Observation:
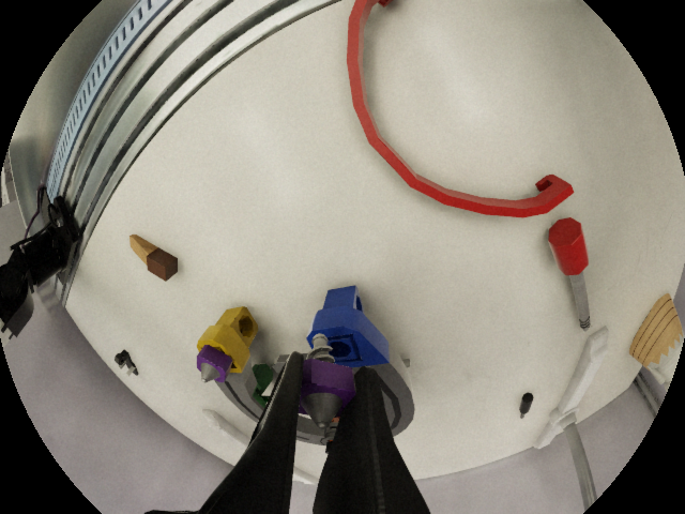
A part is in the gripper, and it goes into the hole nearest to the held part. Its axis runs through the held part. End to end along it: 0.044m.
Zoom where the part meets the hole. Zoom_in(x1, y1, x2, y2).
zoom_in(260, 250, 420, 410)
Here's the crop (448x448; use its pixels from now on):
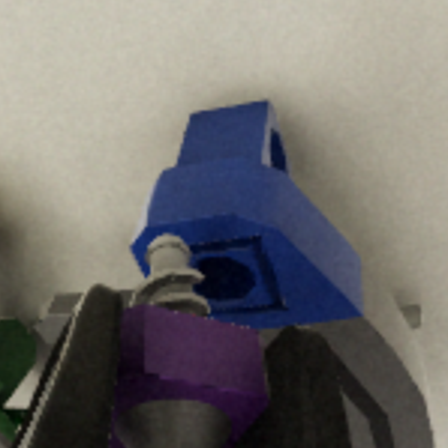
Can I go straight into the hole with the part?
No. Swing the part's back end 11° left and 3° to the far side, pivoting on its leading end. Move the part 0.0100 m right and 0.0146 m to the far side. Then push it straight in.
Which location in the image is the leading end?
[167, 245]
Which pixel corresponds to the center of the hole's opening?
[220, 282]
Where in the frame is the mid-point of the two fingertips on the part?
[178, 367]
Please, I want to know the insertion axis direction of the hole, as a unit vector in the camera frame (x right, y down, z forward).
[0.11, -0.44, 0.89]
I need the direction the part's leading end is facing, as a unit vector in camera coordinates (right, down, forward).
[-0.09, -0.42, 0.90]
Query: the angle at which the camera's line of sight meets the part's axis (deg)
44°
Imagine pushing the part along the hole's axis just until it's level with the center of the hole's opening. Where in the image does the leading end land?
[176, 214]
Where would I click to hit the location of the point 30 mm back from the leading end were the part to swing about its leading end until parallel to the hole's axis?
[126, 402]
